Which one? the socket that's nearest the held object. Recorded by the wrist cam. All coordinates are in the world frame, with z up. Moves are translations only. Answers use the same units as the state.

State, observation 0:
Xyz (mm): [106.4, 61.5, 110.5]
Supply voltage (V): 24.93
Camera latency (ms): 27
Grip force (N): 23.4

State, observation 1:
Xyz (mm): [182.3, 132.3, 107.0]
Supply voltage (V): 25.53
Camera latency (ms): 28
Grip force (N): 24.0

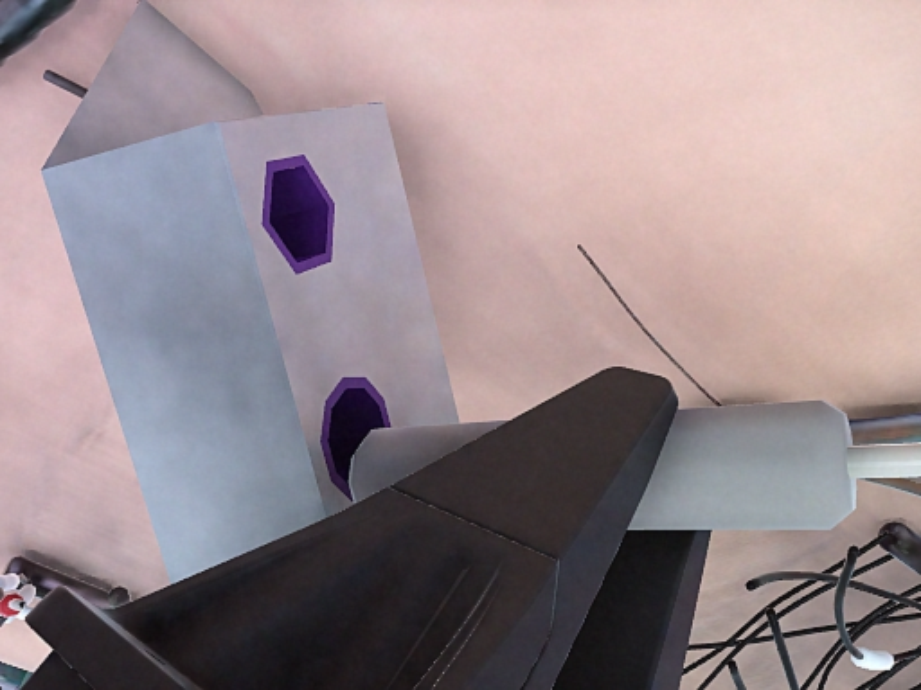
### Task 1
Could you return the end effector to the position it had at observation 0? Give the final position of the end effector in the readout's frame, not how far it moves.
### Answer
[106.4, 61.5, 110.5]
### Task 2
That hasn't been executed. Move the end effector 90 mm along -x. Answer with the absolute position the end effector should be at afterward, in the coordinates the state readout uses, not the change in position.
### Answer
[92.3, 132.3, 107.0]
